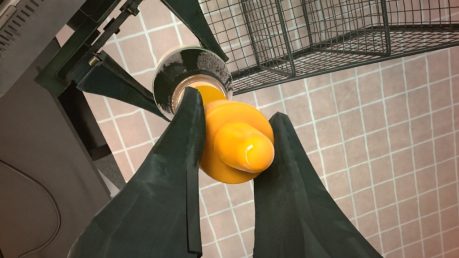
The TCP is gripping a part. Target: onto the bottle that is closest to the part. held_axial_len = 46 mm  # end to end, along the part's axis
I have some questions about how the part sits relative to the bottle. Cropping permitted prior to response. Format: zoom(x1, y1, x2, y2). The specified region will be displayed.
zoom(140, 40, 330, 230)
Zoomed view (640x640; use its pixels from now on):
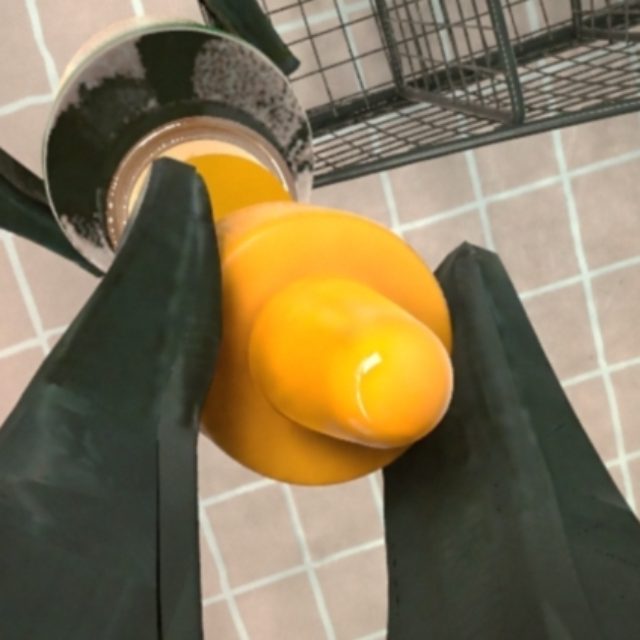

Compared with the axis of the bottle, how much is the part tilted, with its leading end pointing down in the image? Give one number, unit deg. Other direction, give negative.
10

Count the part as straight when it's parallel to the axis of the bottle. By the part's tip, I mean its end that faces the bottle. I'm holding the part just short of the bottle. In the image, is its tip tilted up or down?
Down

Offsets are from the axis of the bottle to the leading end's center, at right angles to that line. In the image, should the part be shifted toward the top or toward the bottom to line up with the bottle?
Toward the top

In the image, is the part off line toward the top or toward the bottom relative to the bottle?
Toward the bottom

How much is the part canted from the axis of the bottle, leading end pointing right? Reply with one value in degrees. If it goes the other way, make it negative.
-3

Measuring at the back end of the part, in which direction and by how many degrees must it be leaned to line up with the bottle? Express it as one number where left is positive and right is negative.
+3°

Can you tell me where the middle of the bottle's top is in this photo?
(217, 238)

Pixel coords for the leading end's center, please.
(282, 331)

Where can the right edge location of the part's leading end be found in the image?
(405, 323)

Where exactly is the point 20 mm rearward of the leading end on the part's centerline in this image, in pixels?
(323, 351)

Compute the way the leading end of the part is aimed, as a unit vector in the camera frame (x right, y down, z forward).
[-0.23, -0.08, 0.97]

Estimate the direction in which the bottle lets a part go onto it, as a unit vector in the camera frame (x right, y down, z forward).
[-0.18, -0.26, 0.95]

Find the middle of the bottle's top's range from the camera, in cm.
16.9 cm

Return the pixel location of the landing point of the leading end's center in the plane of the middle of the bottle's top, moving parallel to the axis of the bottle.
(246, 266)
